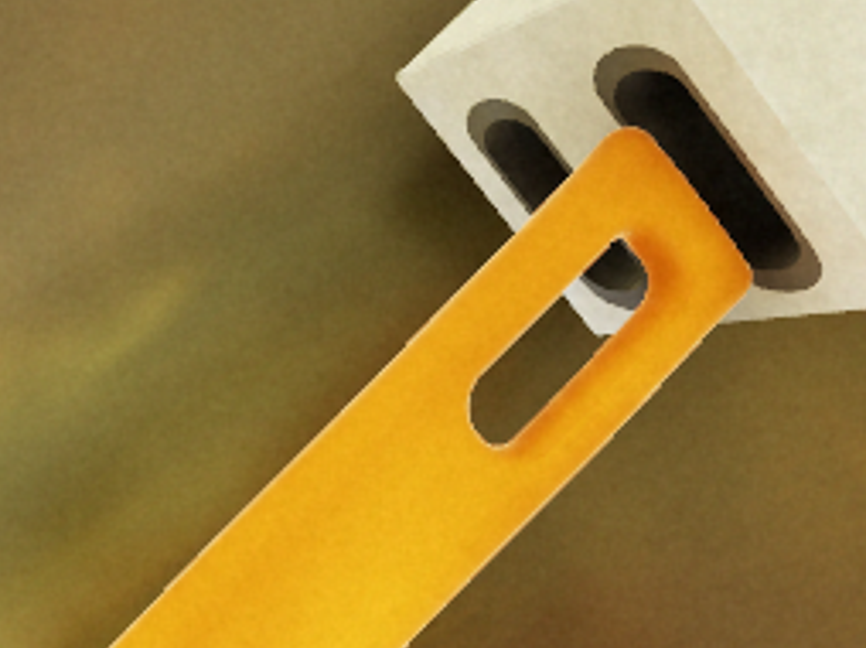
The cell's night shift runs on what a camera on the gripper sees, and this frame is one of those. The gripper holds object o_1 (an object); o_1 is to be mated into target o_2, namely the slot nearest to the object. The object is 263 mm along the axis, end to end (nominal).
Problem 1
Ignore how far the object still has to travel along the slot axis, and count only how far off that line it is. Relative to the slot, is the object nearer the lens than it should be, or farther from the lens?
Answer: Farther
